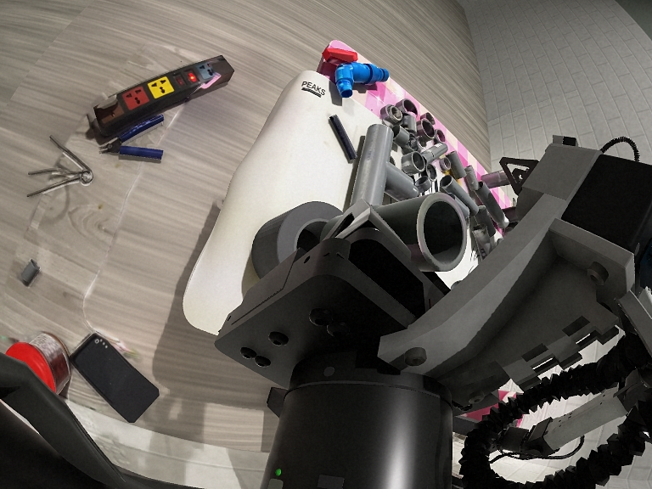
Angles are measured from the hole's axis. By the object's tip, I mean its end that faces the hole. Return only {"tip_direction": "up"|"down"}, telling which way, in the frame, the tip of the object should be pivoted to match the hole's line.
{"tip_direction": "down"}

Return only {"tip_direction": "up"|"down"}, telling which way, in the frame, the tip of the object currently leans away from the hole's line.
{"tip_direction": "up"}

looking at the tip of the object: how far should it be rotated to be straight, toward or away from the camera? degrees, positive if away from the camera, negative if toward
-7°

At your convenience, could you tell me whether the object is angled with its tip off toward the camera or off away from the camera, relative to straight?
Away

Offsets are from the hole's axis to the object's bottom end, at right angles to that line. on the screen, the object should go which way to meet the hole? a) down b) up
a

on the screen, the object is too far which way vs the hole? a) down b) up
b

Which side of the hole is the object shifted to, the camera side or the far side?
The far side, 2.9 mm.
